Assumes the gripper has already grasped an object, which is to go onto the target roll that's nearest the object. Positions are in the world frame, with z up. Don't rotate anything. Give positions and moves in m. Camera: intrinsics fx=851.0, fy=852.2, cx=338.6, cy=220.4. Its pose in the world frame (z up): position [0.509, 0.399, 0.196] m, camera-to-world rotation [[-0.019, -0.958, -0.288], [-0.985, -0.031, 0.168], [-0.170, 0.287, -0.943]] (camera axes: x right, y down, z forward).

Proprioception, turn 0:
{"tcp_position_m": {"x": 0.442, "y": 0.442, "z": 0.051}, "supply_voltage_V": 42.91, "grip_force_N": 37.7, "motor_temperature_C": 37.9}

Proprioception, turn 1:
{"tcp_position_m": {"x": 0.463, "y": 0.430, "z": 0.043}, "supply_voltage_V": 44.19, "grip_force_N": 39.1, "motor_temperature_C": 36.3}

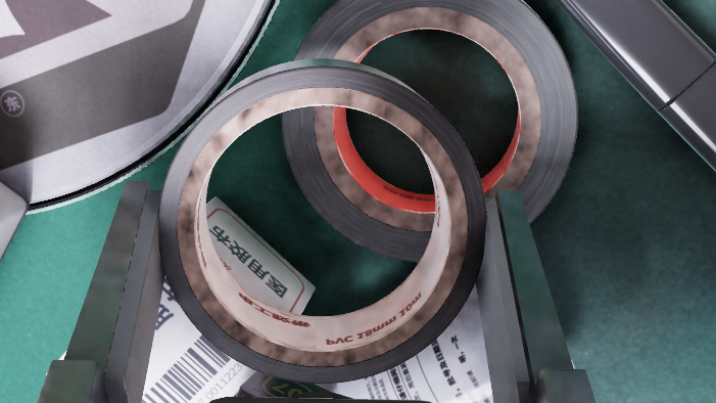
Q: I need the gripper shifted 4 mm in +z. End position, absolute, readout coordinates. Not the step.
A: {"x": 0.463, "y": 0.430, "z": 0.047}
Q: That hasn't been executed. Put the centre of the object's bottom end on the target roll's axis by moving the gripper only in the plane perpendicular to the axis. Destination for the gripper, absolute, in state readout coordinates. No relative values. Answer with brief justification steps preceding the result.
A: Now at {"x": 0.463, "y": 0.430, "z": 0.043}
Move by {"x": 0.014, "y": -0.019, "z": 0.000}
x: 0.463 + 0.014 = 0.477
y: 0.430 - 0.019 = 0.411
z: 0.043 + 0.000 = 0.043
Answer: {"x": 0.477, "y": 0.411, "z": 0.043}
